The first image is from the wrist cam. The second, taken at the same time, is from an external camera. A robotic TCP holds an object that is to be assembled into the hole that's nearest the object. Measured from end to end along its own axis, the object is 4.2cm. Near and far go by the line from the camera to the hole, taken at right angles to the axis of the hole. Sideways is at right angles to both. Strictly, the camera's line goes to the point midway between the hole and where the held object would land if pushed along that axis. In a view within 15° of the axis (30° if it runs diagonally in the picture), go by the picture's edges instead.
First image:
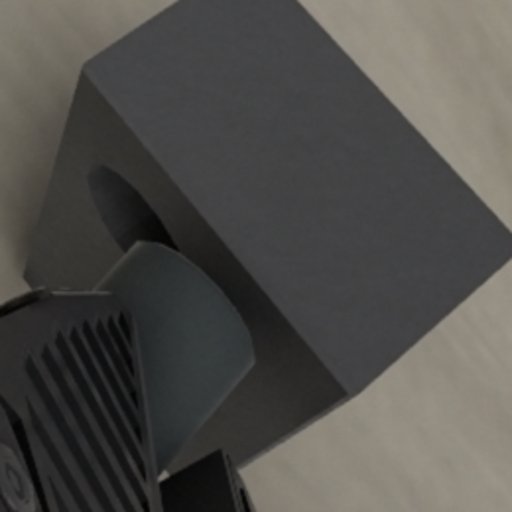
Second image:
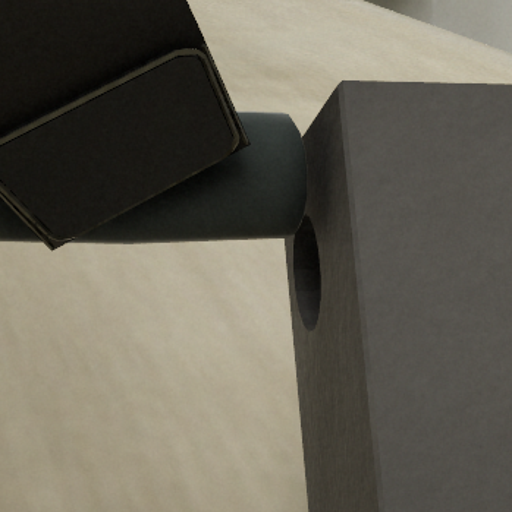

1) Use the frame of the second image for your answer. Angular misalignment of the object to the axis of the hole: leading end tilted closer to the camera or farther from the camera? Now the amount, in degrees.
farther, 7°
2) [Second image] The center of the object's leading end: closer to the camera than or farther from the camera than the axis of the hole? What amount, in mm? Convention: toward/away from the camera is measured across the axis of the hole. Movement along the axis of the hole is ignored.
closer, 9.2 mm
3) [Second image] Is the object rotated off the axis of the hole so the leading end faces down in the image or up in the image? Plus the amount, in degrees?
0°
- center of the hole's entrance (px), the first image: [137, 231]
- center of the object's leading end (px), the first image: [197, 299]
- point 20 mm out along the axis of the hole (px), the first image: [7, 327]
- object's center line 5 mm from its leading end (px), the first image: [167, 330]
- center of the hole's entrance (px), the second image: [306, 272]
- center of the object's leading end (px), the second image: [290, 175]
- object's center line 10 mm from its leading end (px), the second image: [223, 176]
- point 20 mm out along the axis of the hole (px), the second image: [176, 279]
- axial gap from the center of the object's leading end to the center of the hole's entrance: 3.6 mm
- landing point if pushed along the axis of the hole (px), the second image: [314, 175]
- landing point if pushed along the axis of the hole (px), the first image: [222, 279]
